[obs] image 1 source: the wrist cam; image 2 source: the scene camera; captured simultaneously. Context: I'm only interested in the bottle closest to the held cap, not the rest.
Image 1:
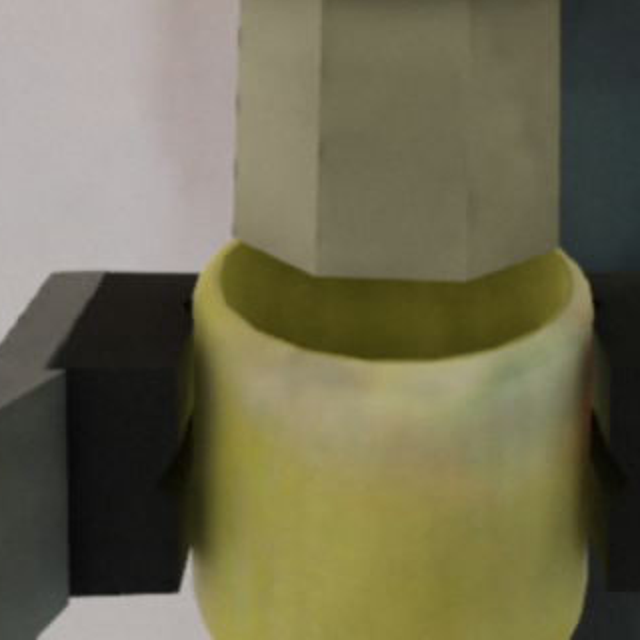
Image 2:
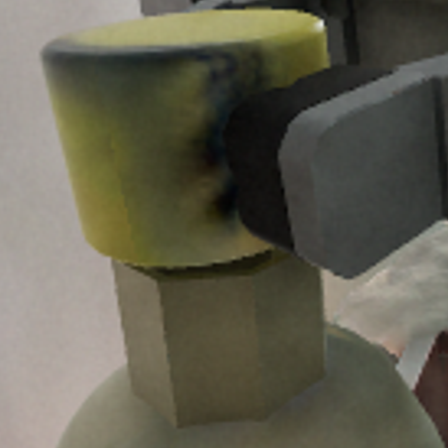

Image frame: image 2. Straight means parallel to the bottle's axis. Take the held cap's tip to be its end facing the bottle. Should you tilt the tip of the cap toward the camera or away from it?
toward
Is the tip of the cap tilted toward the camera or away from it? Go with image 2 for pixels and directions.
away
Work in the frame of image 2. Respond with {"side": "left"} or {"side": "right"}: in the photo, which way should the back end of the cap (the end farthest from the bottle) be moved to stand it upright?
{"side": "right"}
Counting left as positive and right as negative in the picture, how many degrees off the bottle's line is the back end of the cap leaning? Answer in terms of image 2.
3°
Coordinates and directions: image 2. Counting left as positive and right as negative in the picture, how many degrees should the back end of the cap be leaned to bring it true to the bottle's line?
-3°
